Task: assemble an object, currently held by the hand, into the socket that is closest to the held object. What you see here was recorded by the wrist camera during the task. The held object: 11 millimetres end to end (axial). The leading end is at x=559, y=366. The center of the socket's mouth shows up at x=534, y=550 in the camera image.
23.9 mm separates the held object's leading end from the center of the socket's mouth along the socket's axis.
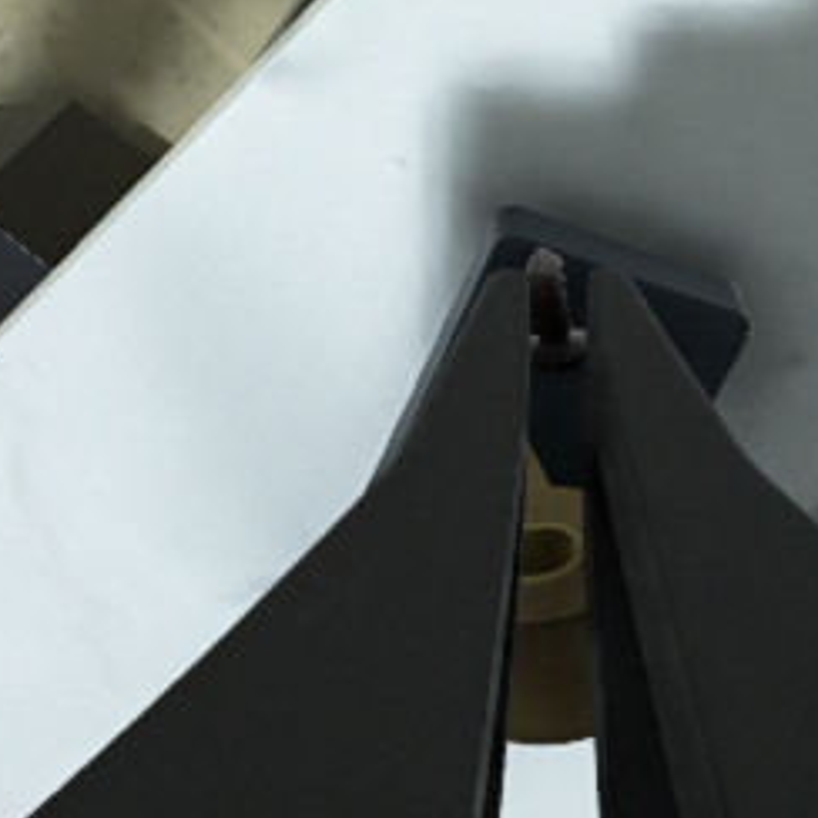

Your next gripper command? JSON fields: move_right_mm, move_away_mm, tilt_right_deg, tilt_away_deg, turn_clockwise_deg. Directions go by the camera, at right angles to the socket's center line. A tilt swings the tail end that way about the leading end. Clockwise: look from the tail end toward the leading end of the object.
{"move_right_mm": -4.6, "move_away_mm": 4.2, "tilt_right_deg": 1, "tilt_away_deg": -6, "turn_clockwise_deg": 0}
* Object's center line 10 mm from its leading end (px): x=544, y=263
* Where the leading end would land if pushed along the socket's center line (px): x=586, y=569
